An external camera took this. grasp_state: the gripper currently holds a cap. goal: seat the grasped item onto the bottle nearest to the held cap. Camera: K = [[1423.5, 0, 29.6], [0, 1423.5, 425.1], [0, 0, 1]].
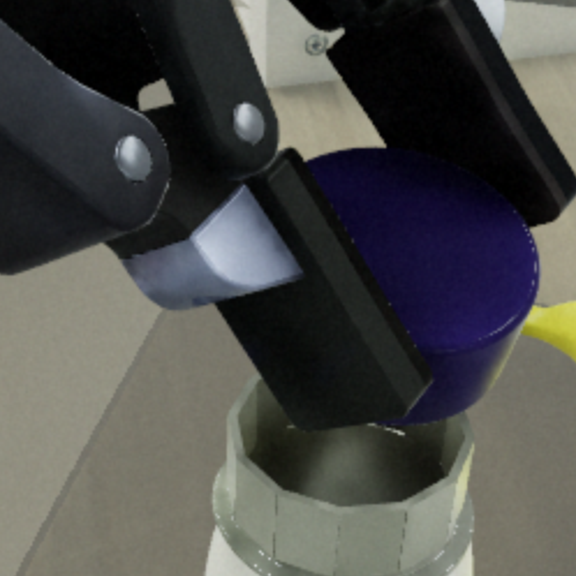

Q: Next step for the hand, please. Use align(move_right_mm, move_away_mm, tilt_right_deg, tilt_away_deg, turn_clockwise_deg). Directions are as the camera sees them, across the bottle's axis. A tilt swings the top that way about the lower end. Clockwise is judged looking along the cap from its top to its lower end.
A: align(-1.4, -15.1, -11, 10, 0)

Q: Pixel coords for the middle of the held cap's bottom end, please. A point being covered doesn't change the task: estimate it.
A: (369, 318)

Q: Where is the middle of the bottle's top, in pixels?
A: (349, 425)

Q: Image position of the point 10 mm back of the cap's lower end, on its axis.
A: (387, 276)

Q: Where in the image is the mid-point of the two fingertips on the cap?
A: (447, 317)

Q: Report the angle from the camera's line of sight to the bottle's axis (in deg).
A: 47

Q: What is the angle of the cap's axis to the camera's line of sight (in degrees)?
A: 43

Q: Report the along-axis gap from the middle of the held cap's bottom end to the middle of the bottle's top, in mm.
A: 8.7

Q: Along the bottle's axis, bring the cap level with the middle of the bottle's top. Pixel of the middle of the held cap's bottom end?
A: (365, 361)

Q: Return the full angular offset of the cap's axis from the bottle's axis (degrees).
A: 15
